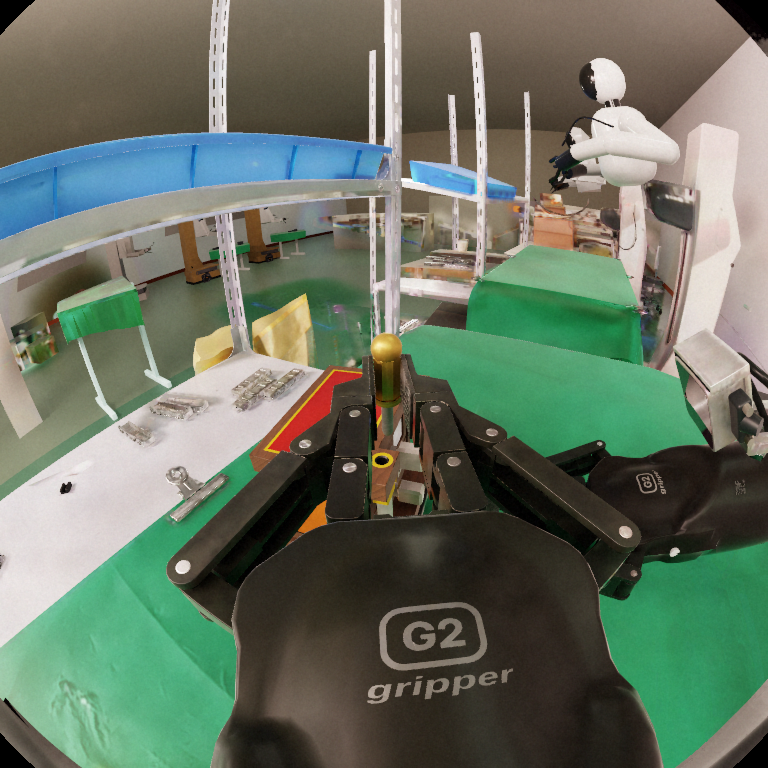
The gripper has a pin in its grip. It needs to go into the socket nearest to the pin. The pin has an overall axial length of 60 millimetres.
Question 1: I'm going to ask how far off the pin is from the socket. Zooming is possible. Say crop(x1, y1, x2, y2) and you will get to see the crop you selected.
crop(320, 360, 450, 490)
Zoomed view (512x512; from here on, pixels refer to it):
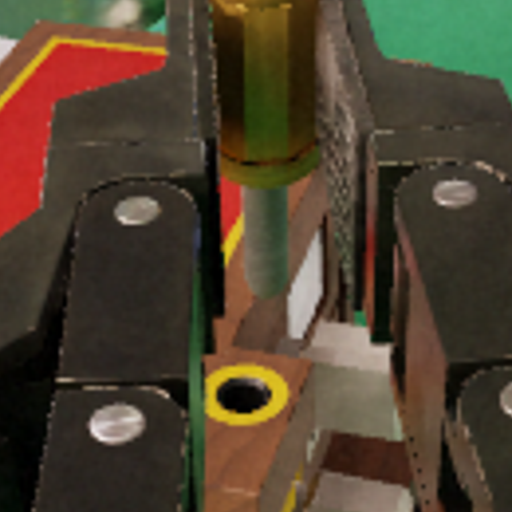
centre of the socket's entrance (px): [243, 394]
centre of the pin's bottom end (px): [266, 288]
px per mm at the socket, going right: 6.9
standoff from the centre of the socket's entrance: 20.4 mm
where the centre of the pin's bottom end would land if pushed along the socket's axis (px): [270, 400]
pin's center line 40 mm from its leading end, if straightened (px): [255, 23]

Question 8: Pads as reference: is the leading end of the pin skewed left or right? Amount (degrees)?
left, 0.1 degrees

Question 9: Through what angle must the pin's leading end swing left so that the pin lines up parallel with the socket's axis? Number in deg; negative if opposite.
-1.0

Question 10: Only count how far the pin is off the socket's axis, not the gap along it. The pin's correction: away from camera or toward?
Away from the camera.

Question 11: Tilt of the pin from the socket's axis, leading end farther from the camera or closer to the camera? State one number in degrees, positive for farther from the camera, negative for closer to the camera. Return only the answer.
8.0
